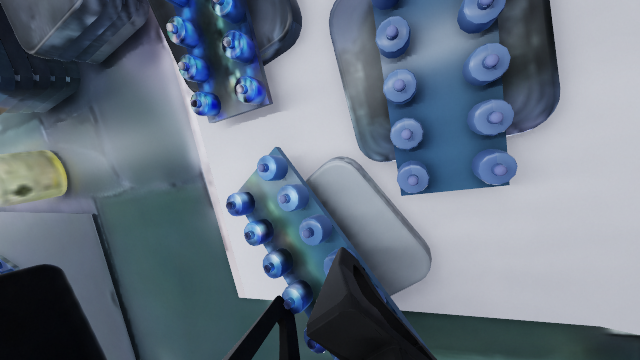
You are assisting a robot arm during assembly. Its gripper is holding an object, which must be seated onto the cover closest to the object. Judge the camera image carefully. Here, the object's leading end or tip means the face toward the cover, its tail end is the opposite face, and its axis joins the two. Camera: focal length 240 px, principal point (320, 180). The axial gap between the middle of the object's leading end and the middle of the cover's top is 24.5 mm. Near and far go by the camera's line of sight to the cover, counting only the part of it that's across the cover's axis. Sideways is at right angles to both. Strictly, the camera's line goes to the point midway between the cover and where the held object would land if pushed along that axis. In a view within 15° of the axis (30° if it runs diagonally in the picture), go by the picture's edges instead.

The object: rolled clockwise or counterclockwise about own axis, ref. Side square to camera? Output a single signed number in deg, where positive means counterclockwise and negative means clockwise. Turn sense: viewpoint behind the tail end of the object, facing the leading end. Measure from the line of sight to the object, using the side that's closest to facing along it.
4
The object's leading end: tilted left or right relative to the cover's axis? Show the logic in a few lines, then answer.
Leading end at (315, 257)
20 mm back along its center line: (300, 267)
If it were straight, that would be at (305, 273)
The difference has a component of 6.7 px left
At about 1.51 px/mm, that's 6.7 / 1.51 = 4.4 mm
Its tail end leans asin(4.4 / 20) = 13° that way, so its leading end points right
Final answer: right
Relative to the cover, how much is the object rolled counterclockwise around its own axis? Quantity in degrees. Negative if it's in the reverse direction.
3
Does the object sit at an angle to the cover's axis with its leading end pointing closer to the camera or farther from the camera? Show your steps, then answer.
Leading end at (315, 257)
20 mm back along its center line: (300, 267)
If it were straight, that would be at (305, 273)
The difference has a component of 1.9 px closer to the camera
At about 1.19 px/mm, that's 1.9 / 1.19 = 1.6 mm
Its tail end leans asin(1.6 / 20) = 5° that way, so its leading end points farther from the camera
Final answer: farther
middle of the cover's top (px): (334, 248)
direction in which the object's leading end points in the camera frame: [0.48, -0.04, 0.88]
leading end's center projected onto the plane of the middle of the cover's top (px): (325, 242)
